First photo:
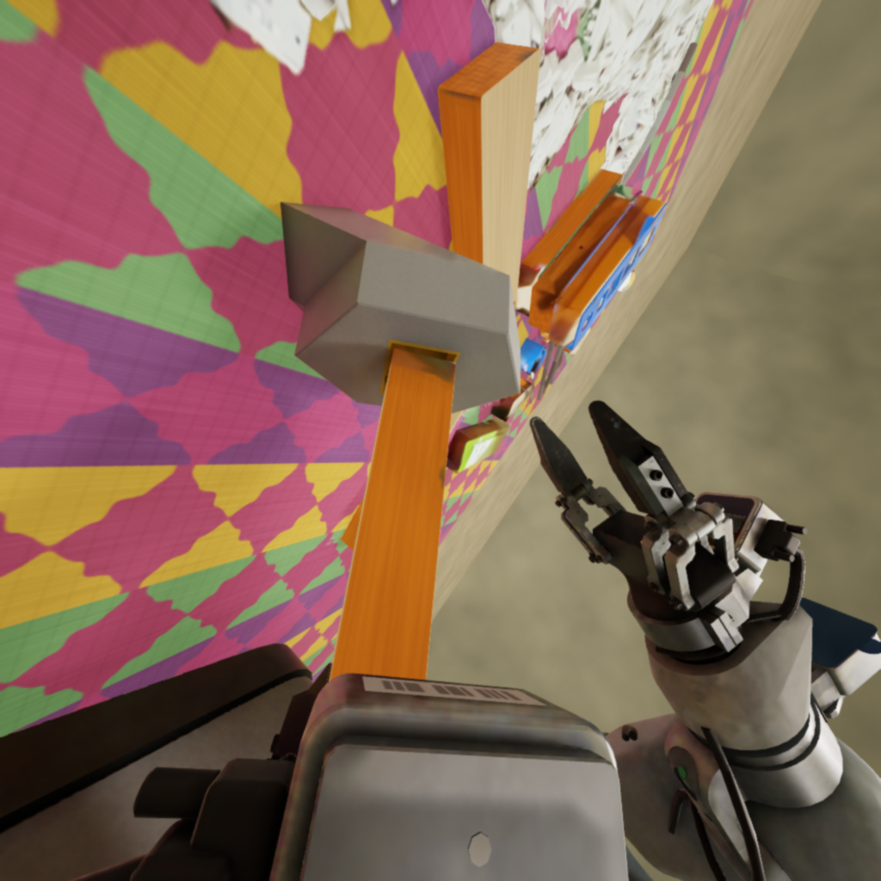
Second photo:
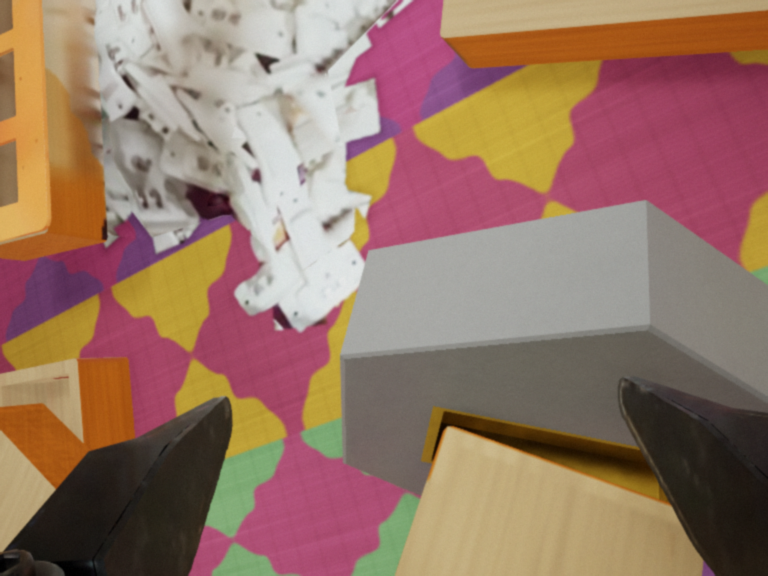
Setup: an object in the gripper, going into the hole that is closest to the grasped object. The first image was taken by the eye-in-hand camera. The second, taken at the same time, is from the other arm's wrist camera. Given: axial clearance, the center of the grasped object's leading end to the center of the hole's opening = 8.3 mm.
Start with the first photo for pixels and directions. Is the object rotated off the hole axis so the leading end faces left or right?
Right
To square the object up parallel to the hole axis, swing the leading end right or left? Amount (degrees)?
Left, 3°
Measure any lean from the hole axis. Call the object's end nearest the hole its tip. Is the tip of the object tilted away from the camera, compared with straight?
Yes
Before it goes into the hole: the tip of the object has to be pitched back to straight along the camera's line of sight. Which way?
Toward the lens
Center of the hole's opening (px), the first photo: (414, 376)
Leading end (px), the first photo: (414, 387)
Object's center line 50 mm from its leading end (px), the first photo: (404, 451)
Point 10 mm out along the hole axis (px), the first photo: (413, 389)
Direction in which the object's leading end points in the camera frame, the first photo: [0.10, -0.90, 0.43]
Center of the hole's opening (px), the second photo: (558, 462)
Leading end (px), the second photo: (556, 487)
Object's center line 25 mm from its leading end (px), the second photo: (537, 567)
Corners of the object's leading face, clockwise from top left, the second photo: (447, 423), (707, 516), (655, 544), (434, 463)
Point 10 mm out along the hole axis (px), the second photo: (556, 493)
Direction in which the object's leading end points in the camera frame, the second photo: [0.34, -0.80, 0.50]
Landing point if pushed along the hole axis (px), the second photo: (558, 461)
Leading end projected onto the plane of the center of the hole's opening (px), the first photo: (415, 376)
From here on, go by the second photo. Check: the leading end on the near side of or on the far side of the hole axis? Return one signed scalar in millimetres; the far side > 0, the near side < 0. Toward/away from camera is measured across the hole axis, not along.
-0.7
